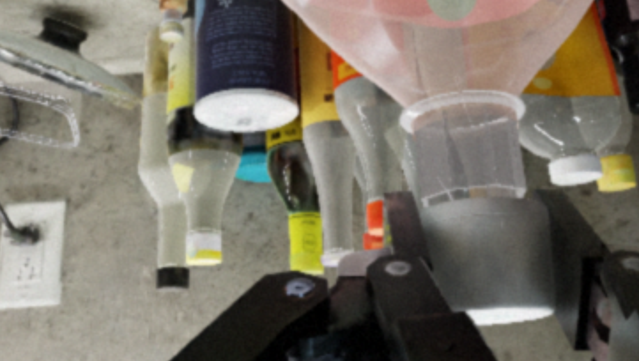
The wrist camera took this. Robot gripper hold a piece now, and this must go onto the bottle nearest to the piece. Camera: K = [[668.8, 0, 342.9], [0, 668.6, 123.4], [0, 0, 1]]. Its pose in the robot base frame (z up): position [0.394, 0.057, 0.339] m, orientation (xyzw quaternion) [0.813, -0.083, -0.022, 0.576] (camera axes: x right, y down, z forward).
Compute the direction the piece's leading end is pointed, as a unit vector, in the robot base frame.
[0.02, -0.06, -1.00]
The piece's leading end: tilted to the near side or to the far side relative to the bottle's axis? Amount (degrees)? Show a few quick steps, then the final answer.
If it were straight, the piece would be seen about 79° from end-on
It's seen about 75° from end-on
Its rear end leans 79 - 75 = 4° to the near side, so its leading end points to the far side
=> far side, 4 deg
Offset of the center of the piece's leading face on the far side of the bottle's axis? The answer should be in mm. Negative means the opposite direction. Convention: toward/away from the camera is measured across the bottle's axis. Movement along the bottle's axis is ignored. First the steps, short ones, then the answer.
Leading end at [477, 215], bottle at [472, 198]
Gap along the axis ≈ 5.7 mm
Pushed straight on, it lands at [474, 192]
Its miss has a component of 5.6 px to the near side
Scale that way ≈ 0.89 px/mm
Offset = 5.6 / 0.89 = 6.3 mm
=> -6.3
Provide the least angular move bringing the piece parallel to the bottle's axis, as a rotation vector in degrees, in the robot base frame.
[4, 1, 0]
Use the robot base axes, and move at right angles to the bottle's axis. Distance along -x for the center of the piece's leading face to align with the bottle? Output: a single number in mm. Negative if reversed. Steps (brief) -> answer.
Move right ≈ -0.6 mm, along [1.00, 0.05, 0.00]
Move to the far side ≈ 6.2 mm, along [0.05, -1.00, 0.00]
x: -0.6 × 1.0 + 6.2 × 0.05 = -0.3 mm
=> 0.3
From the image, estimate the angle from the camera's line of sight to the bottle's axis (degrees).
78 deg
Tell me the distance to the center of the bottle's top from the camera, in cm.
17.2 cm
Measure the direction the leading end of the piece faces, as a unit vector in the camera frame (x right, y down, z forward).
[-0.03, -0.92, 0.39]
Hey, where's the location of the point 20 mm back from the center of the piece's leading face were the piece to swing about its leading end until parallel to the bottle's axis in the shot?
[488, 302]
